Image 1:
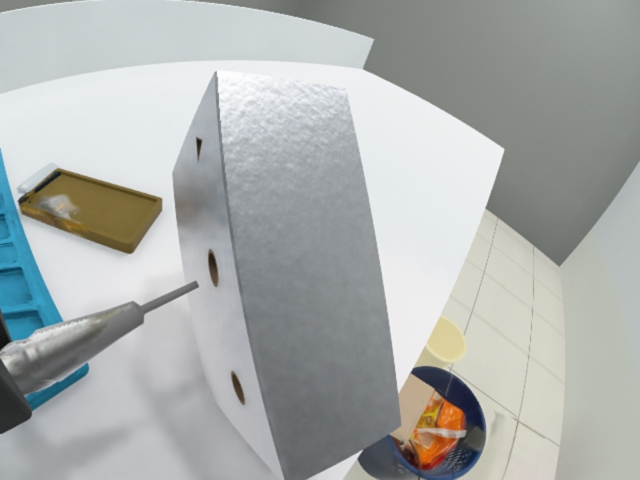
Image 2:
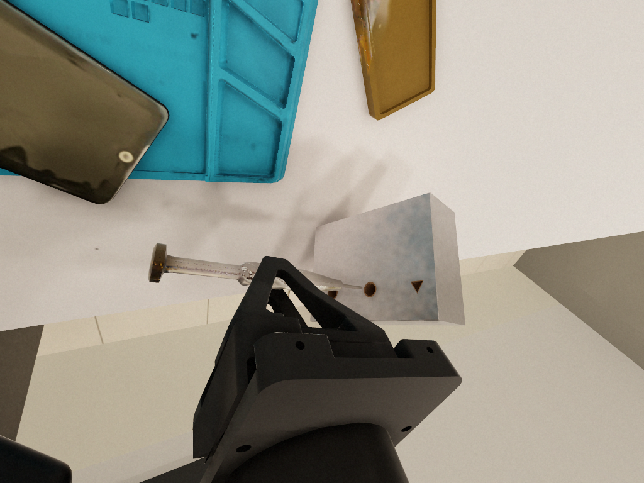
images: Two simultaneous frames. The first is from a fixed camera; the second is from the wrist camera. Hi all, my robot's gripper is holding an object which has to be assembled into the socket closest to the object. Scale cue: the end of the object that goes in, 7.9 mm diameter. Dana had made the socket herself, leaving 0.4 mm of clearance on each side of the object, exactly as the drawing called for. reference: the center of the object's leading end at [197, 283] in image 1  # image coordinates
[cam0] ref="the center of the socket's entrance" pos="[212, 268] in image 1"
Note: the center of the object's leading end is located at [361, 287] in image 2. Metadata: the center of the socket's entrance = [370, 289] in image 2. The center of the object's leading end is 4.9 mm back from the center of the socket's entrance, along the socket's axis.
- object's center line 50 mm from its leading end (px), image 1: [35, 361]
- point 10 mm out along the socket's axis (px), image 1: [177, 273]
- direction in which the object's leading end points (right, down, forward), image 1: [0.74, -0.36, 0.57]
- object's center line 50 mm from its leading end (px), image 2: [296, 280]
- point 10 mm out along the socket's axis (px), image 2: [361, 287]
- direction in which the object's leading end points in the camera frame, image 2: [0.86, 0.17, 0.49]
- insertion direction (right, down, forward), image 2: [0.69, 0.26, 0.67]
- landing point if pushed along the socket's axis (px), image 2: [365, 289]
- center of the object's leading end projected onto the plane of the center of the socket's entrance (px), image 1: [214, 280]
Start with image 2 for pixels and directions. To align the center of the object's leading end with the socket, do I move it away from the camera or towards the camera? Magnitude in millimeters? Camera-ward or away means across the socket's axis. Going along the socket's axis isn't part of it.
towards, 3.6 mm
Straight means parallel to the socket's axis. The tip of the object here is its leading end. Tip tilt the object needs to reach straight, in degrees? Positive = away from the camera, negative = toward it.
+14°
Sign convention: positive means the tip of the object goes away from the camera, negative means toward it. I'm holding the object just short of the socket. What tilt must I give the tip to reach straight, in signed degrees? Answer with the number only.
14
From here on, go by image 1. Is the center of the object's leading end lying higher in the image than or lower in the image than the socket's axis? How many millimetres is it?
lower, 3.5 mm
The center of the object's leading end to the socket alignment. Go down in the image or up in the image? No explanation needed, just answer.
up
